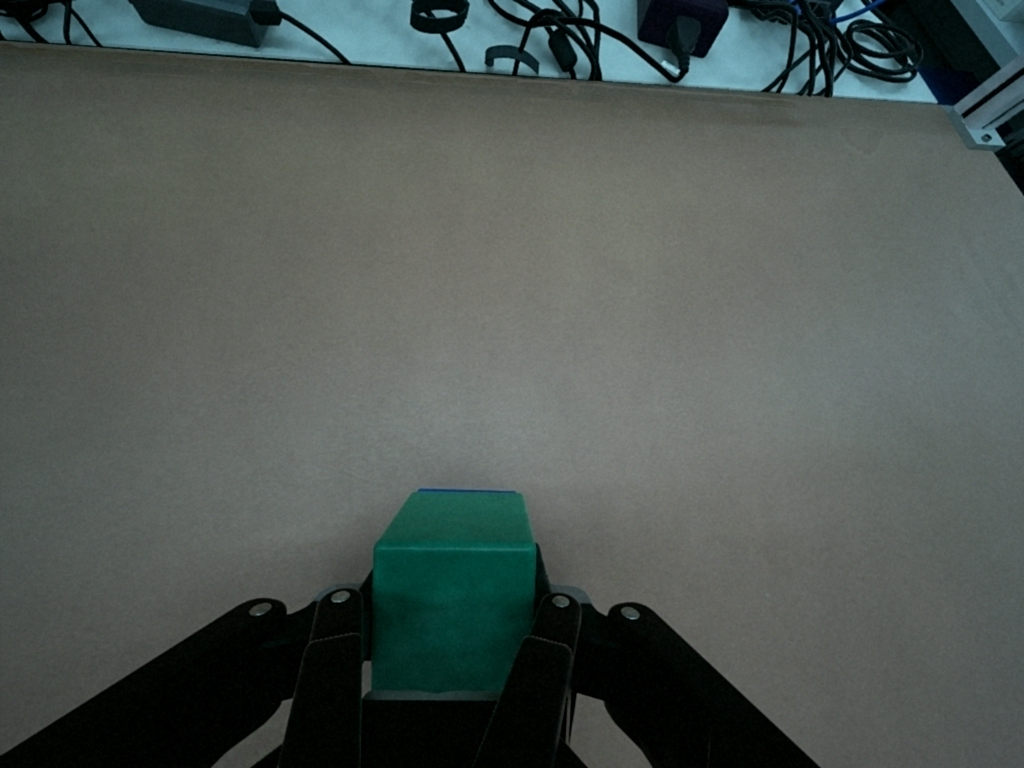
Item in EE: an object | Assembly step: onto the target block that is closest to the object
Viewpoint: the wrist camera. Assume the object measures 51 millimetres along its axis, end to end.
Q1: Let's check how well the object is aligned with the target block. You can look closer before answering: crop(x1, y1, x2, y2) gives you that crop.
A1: crop(350, 440, 610, 700)
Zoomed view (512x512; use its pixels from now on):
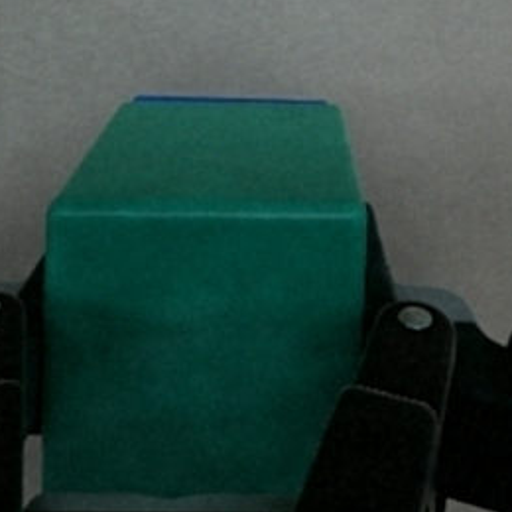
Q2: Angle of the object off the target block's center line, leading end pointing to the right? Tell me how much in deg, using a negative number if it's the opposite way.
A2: 6.2
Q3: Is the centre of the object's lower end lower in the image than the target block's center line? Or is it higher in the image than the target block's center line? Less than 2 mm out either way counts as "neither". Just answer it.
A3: neither
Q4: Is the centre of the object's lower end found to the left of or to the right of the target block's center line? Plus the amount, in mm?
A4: 0.2 mm left
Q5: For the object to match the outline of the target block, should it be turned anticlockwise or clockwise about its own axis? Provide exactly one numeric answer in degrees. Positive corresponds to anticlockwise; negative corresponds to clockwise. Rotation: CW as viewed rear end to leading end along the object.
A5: -1.7
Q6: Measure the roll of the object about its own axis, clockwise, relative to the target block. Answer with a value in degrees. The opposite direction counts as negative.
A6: -1.7
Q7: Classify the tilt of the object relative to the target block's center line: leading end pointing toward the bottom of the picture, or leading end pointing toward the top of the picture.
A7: up
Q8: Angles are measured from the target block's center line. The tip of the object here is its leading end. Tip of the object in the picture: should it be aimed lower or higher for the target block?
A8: lower
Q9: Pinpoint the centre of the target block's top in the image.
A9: (227,203)
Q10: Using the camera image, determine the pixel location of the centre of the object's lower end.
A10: (229,210)
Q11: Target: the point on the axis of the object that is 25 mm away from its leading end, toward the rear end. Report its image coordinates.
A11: (218,272)
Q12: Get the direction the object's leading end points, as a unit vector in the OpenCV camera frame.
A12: [-0.05, -0.03, 1.00]
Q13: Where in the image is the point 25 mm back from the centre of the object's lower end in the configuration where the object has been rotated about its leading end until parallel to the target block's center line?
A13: (234,225)
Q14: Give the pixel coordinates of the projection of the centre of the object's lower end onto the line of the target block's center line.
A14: (229,209)
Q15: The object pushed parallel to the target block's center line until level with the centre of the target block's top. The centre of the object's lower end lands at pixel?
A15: (226,204)
